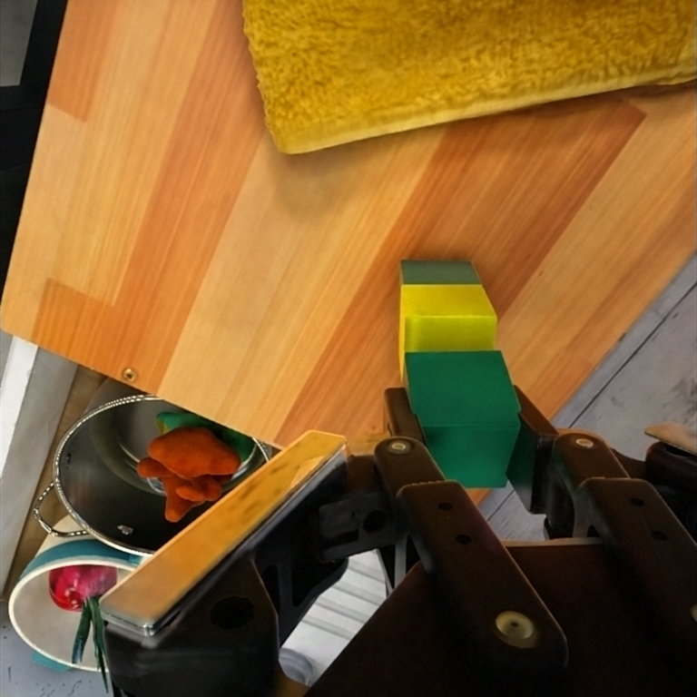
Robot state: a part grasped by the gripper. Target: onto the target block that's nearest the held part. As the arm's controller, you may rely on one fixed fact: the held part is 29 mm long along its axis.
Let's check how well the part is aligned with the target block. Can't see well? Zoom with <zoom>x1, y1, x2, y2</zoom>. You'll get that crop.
<zoom>330, 300, 570, 540</zoom>
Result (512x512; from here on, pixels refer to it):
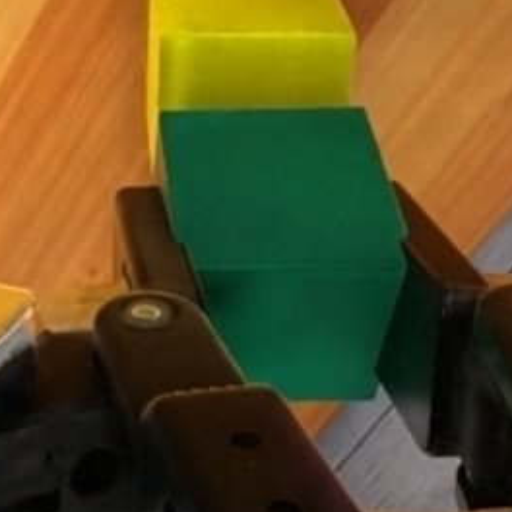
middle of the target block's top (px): [252, 122]
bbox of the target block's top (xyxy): [153, 34, 359, 204]
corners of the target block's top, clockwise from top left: [159, 34], [359, 35], [339, 204], [153, 202]
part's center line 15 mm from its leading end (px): [266, 256]
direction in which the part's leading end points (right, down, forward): [-0.02, -0.67, 0.74]
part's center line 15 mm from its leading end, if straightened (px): [263, 236]
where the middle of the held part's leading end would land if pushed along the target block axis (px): [242, 144]
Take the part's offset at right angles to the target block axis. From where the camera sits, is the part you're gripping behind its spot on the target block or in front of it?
Behind
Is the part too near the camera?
No
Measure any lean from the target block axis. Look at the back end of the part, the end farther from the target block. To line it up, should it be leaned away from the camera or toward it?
Toward it
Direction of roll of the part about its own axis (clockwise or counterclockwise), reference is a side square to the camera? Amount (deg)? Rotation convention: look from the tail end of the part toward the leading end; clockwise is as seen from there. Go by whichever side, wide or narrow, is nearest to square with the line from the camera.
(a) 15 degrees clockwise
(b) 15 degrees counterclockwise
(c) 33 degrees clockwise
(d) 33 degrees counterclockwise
a
